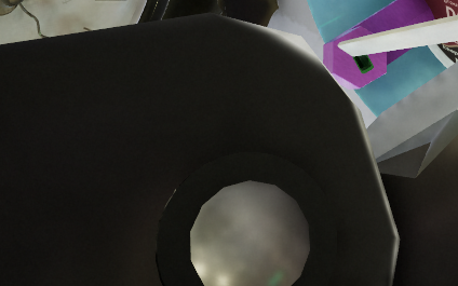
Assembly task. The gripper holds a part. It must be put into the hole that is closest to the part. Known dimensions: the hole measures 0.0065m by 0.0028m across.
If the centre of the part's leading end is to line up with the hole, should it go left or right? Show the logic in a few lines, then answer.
Leading end at [346, 49], hole at [360, 57]
Gap along the axis ≈ 2.6 mm
Pushed straight in, it lands at [344, 49]
Its miss has a component of 16.0 px left
Scale that way ≈ 4.11 px/mm
Offset = 16.0 / 4.11 = 3.9 mm
Final answer: right
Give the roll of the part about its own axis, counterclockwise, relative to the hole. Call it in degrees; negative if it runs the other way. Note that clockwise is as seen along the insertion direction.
+27
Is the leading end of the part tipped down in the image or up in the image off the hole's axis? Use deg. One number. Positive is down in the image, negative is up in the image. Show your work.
Leading end at [346, 49]
50 mm back along its center line: [401, 40]
If it were straight, that would be at [392, 36]
The difference has a component of 3.5 px down in the image
At about 5.26 px/mm, that's 3.5 / 5.26 = 0.7 mm
Its back end leans asin(0.7 / 50) = 1° that way, so its leading end points up in the image
Final answer: -1
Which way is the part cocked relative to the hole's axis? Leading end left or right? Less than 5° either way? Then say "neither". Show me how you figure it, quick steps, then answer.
Leading end at [346, 49]
50 mm back along its center line: [401, 40]
If it were straight, that would be at [392, 36]
The difference has a component of 8.9 px right
At about 5.16 px/mm, that's 8.9 / 5.16 = 1.7 mm
Its back end leans asin(1.7 / 50) = 2° that way, so its leading end points left
Final answer: neither
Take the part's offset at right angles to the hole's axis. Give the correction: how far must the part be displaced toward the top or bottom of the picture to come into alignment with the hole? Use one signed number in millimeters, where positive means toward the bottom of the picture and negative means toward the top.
+1.7 mm
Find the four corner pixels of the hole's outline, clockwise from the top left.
[348, 48], [359, 42], [372, 65], [362, 71]
